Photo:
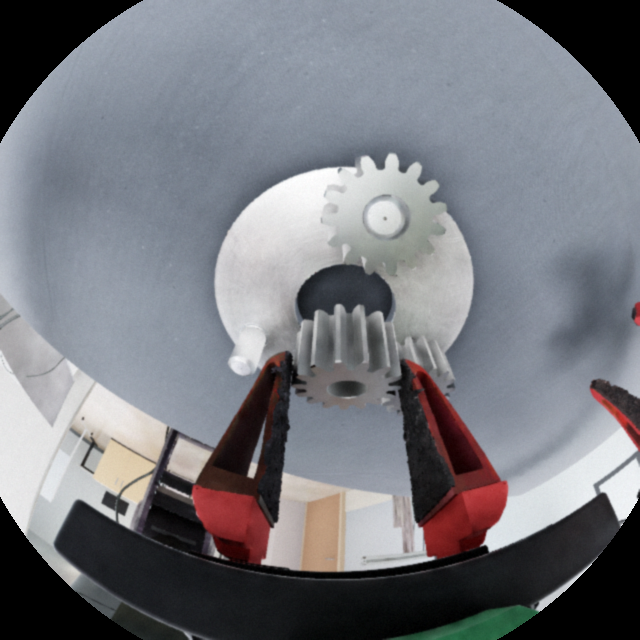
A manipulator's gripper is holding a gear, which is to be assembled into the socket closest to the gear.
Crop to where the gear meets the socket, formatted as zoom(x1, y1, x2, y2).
zoom(200, 180, 430, 410)
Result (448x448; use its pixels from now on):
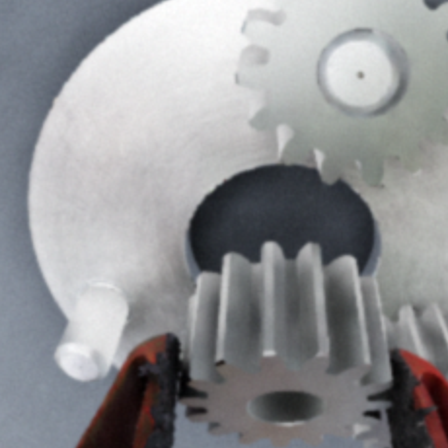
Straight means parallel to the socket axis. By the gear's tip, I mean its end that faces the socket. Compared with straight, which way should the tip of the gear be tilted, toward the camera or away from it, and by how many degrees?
Away from the camera, 13°
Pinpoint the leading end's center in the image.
(285, 307)
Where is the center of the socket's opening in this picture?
(283, 256)
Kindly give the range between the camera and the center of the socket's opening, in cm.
12.7 cm
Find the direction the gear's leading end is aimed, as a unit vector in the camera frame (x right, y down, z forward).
[0.05, -0.75, 0.66]
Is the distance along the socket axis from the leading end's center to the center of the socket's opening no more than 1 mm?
no
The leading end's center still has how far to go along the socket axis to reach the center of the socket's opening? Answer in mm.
20.6 mm
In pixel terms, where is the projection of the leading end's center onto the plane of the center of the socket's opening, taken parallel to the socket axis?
(283, 256)
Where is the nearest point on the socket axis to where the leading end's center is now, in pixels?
(285, 307)
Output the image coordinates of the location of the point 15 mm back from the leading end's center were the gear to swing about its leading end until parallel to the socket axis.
(286, 354)
